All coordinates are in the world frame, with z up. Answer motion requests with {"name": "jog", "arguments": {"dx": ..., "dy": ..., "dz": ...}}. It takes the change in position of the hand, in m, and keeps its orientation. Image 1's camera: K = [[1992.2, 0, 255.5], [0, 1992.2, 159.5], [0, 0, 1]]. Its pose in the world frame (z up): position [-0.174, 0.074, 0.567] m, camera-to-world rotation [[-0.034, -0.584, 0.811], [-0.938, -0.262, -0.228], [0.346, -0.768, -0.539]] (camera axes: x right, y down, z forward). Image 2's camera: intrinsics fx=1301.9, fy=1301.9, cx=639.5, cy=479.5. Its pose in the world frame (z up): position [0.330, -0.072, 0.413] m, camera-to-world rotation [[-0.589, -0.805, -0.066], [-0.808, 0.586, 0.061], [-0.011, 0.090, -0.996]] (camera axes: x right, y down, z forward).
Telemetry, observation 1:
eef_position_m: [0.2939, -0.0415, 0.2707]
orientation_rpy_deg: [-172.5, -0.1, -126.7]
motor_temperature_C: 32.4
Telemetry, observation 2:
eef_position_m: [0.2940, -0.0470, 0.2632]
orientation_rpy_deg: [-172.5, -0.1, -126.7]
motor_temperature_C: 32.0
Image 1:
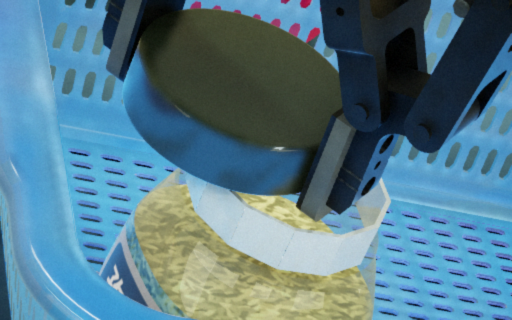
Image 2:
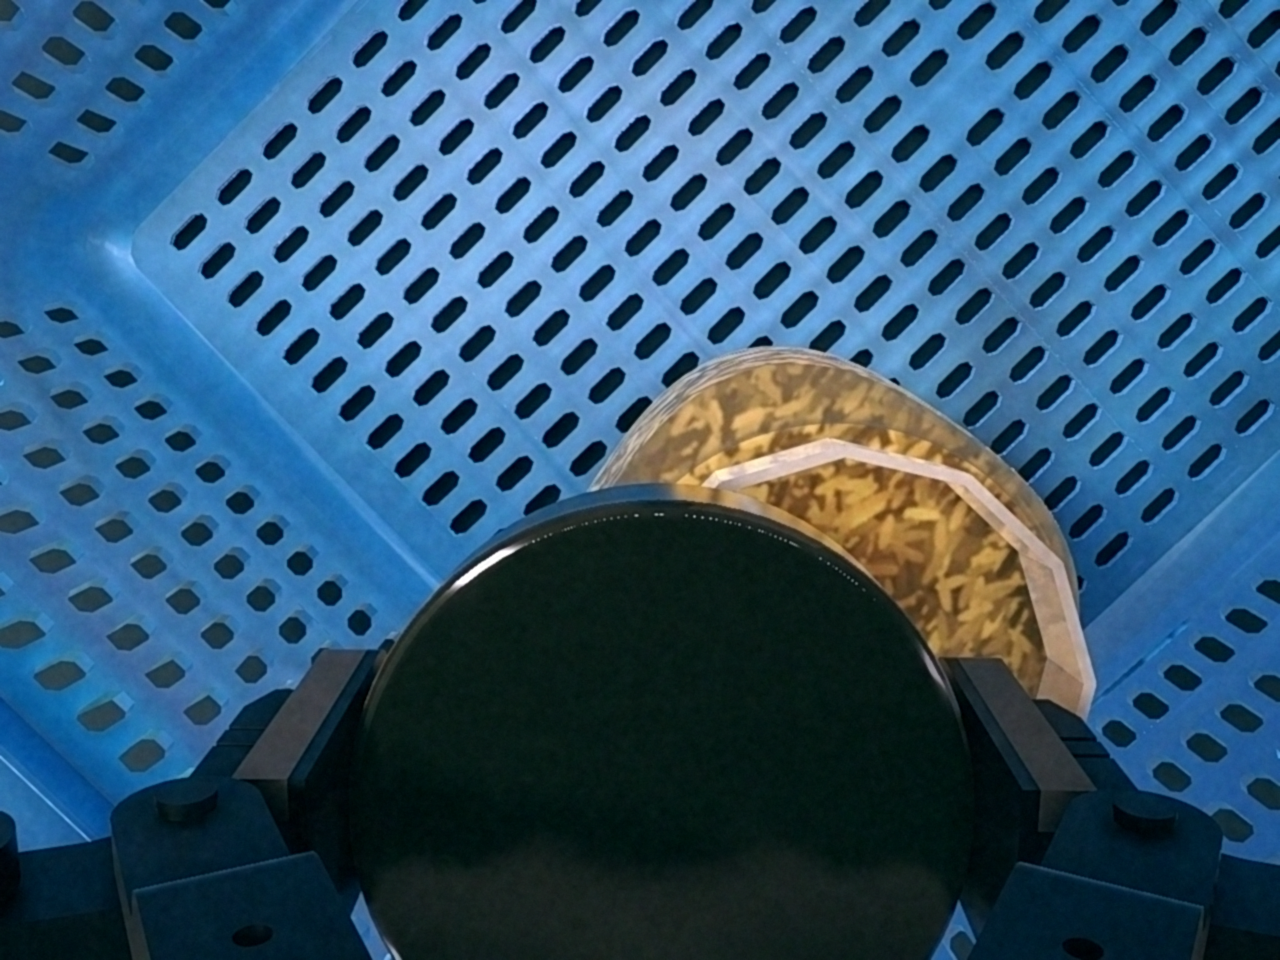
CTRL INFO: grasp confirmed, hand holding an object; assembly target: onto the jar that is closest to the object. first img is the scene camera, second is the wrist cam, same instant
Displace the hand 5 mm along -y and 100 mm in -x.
{"name": "jog", "arguments": {"dx": -0.1000, "dy": -0.0050, "dz": 0.0000}}
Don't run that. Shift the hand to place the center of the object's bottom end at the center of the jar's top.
{"name": "jog", "arguments": {"dx": -0.0075, "dy": -0.0221, "dz": -0.0043}}
